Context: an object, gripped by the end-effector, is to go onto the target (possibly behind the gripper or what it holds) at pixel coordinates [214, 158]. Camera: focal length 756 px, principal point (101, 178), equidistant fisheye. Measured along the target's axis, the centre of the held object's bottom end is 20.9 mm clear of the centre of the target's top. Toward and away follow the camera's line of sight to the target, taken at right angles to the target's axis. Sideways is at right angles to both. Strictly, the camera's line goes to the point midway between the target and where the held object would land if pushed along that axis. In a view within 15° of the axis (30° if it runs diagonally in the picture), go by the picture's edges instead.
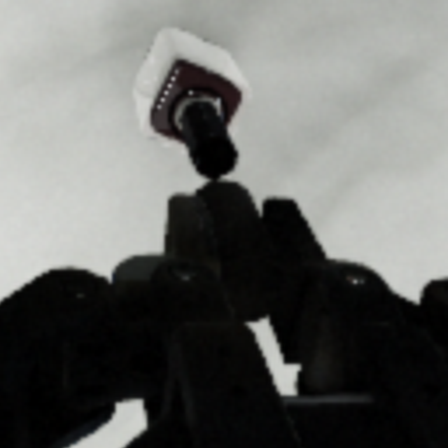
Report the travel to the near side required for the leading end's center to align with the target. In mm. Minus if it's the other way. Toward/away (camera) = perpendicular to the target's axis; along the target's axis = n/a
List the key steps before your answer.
Leading end at (220, 210), target at (214, 158)
Gap along the axis ≈ 20.9 mm
Pushed straight on, it lands at (207, 173)
Its miss has a component of 11.3 px to the far side
Scale that way ≈ 3.4 px/mm
Offset = 11.3 / 3.4 = 3.3 mm
=> 3.3

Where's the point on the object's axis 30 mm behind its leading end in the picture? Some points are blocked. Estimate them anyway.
(242, 280)

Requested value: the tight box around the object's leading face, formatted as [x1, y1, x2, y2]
[185, 179, 254, 240]

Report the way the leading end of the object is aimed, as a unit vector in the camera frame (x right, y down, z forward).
[-0.02, -0.44, 0.90]
